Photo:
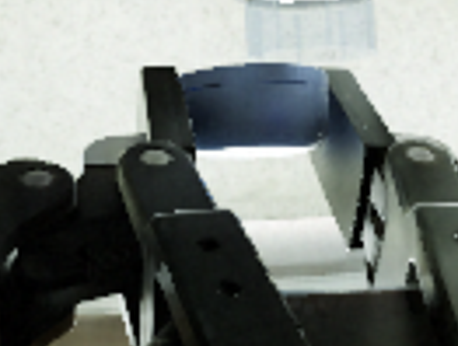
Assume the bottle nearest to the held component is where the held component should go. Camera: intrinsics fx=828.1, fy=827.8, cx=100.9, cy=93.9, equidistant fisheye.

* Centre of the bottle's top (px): [314, 57]
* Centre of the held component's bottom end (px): [248, 78]
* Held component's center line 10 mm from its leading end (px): [251, 127]
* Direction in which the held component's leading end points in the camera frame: [-0.02, -0.99, 0.17]
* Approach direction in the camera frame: [-0.02, -1.00, 0.09]
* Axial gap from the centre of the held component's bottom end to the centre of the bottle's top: 0.0033 m
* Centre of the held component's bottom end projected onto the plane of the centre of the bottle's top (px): [248, 62]
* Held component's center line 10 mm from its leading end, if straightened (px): [250, 127]
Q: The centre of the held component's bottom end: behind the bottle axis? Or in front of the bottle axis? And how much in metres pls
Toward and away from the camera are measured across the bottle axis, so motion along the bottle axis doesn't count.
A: Can't tell exactly from this view: probably between 0.0030 m in front and 0.0180 m behind. A closer look or another angle would help.
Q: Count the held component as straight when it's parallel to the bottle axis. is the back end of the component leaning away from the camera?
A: no
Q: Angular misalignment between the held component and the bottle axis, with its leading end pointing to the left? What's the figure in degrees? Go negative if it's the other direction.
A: 1
